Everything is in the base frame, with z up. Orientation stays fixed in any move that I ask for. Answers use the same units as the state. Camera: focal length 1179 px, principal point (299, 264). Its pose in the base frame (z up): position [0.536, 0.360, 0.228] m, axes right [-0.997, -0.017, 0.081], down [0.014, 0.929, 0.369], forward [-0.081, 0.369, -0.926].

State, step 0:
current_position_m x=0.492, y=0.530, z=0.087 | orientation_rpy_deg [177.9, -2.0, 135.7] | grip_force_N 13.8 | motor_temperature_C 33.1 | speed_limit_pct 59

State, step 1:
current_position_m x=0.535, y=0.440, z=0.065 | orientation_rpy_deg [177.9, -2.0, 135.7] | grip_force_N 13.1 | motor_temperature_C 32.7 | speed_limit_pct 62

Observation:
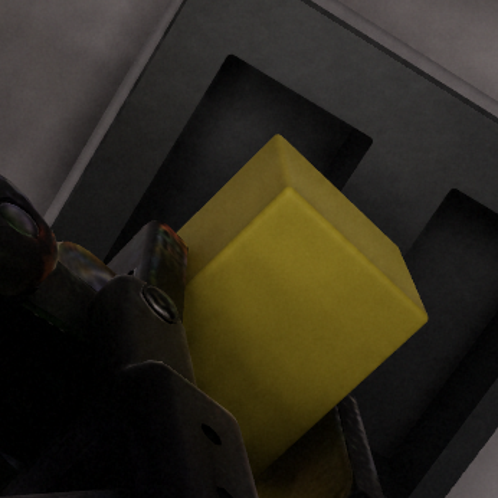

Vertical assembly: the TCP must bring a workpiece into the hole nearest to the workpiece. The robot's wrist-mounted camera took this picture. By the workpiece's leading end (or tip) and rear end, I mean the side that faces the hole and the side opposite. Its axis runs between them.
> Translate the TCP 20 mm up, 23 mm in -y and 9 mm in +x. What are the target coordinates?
x=0.544, y=0.417, z=0.085

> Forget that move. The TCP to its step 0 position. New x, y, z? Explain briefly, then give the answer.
Now at x=0.535, y=0.440, z=0.065
Move by x=-0.043, y=0.090, z=0.022
x: 0.535 - 0.043 = 0.492
y: 0.440 + 0.090 = 0.530
z: 0.065 + 0.022 = 0.087
Answer: x=0.492, y=0.530, z=0.087

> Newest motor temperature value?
32.7 C

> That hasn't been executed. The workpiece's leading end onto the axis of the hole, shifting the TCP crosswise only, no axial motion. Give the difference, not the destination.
x=-0.001, y=-0.006, z=0.000
